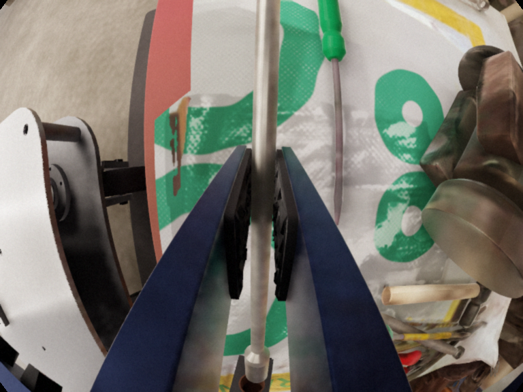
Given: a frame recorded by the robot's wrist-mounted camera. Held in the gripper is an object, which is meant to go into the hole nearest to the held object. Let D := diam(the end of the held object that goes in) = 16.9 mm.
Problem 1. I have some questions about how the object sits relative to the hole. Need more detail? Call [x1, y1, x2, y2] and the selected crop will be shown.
[210, 292, 310, 392]
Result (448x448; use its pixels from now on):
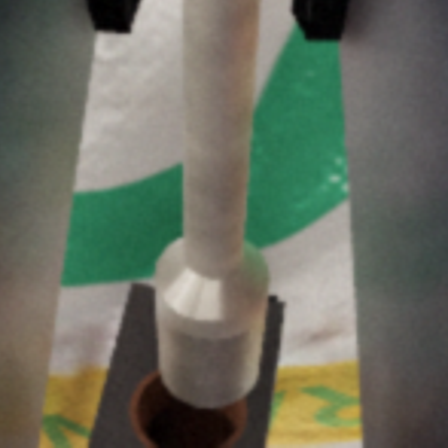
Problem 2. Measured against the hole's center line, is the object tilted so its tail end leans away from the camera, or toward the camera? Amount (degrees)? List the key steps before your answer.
Leading end at (209, 367)
50 mm back along its center line: (213, 232)
If it were straight, that would be at (206, 227)
The difference has a component of 5.2 px toward the camera
At about 5.88 px/mm, that's 5.2 / 5.88 = 0.9 mm
Its tail end leans asin(0.9 / 50) = 1° that way, so its leading end points away from the camera
Answer: toward, 1°
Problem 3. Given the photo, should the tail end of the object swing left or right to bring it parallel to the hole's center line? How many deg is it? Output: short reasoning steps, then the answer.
Leading end at (209, 367)
50 mm back along its center line: (213, 232)
If it were straight, that would be at (206, 227)
The difference has a component of 7.4 px right
At about 7.45 px/mm, that's 7.4 / 7.45 = 1.0 mm
Its tail end leans asin(1.0 / 50) = 1° that way, so its leading end points left
Answer: left, 1°
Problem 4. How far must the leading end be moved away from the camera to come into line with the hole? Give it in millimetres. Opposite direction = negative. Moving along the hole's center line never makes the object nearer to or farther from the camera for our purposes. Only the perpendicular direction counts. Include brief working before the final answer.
Leading end at (209, 367), hole at (188, 410)
Gap along the axis ≈ 29.8 mm
Pushed straight in, it lands at (210, 423)
Its miss has a component of 13.5 px toward the camera
Scale that way ≈ 4.28 px/mm
Offset = 13.5 / 4.28 = 3.2 mm
Answer: 3.2
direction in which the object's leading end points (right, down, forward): [-0.03, 0.93, 0.36]
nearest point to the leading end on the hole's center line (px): (184, 353)
